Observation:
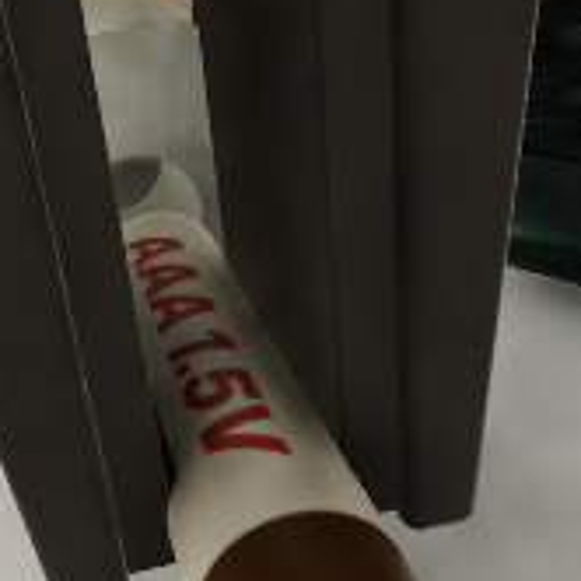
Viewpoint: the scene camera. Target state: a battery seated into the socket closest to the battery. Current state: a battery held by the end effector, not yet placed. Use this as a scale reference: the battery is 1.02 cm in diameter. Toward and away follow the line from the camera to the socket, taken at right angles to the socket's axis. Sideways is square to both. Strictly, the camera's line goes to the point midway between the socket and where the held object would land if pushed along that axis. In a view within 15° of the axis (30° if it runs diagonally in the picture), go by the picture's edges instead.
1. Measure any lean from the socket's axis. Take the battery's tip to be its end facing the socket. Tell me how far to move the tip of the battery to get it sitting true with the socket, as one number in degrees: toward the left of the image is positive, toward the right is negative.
2°
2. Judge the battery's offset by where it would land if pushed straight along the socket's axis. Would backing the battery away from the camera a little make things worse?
Yes
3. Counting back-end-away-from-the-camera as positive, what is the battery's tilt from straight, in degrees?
4 degrees
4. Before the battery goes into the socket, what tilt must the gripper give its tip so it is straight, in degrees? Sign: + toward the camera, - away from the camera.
-4°
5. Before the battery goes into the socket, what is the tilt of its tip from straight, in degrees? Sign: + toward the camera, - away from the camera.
+4°
